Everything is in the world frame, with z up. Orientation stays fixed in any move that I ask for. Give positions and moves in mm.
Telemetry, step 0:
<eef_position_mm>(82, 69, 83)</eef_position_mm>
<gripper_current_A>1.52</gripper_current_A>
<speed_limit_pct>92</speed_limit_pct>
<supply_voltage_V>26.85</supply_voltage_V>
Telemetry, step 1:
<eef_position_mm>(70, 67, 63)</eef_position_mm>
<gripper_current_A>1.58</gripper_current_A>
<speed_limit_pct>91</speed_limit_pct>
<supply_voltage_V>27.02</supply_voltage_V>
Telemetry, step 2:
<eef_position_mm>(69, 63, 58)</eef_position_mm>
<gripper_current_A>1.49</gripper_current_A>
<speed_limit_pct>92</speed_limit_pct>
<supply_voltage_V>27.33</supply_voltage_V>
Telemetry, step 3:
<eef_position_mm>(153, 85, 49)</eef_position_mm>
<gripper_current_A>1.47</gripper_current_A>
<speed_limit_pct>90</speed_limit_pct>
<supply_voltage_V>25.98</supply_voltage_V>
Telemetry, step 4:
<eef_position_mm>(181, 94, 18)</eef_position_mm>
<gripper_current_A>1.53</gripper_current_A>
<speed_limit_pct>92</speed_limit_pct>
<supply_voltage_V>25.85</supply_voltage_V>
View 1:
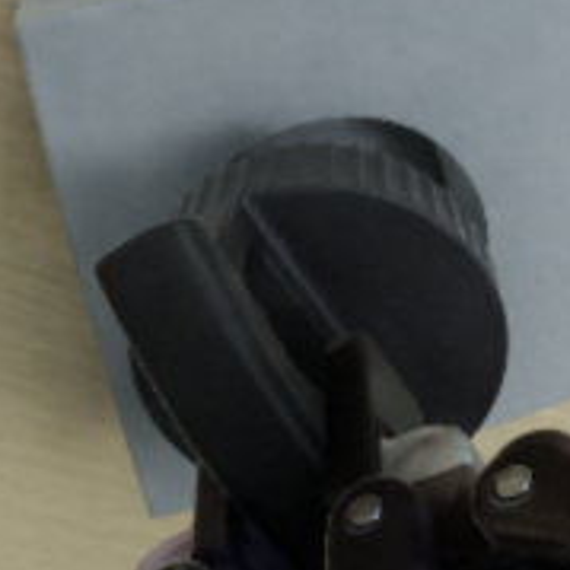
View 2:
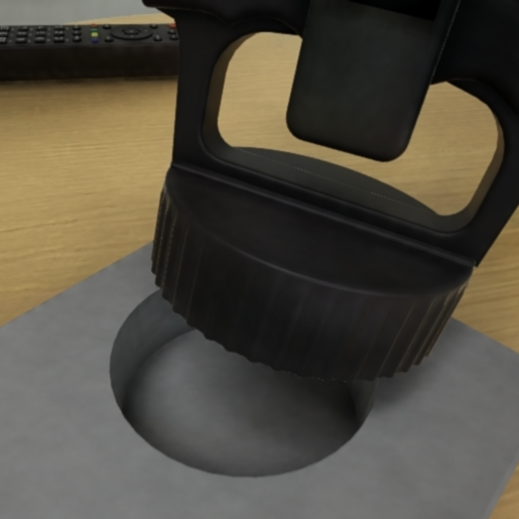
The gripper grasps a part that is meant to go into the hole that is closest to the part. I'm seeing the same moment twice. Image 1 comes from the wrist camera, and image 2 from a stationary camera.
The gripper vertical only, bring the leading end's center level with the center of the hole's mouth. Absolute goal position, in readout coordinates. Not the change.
(181, 94, -6)

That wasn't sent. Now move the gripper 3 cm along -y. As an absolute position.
(181, 64, 18)
